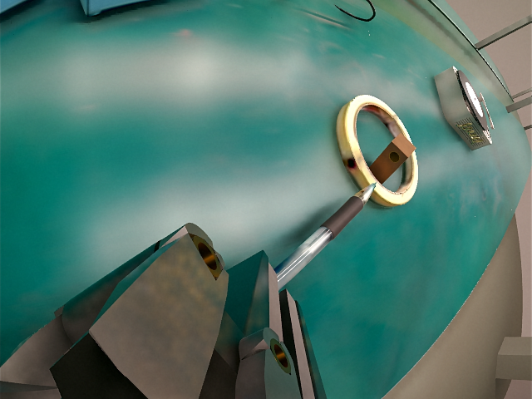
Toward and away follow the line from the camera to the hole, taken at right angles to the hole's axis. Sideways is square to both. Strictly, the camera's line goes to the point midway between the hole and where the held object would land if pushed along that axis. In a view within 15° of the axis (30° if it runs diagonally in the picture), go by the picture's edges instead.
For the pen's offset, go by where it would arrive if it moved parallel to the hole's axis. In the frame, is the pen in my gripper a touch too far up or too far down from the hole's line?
down
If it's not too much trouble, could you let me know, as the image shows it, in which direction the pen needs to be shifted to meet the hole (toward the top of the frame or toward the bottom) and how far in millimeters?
Toward the top of the frame, 3.0 mm
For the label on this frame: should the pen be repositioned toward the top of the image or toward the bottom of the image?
Top
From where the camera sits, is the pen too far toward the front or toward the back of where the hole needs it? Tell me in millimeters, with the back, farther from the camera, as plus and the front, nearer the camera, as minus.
+8.2 mm
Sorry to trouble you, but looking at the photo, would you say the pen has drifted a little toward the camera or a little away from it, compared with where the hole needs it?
away
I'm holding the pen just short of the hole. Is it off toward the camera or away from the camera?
It's off away from the camera.
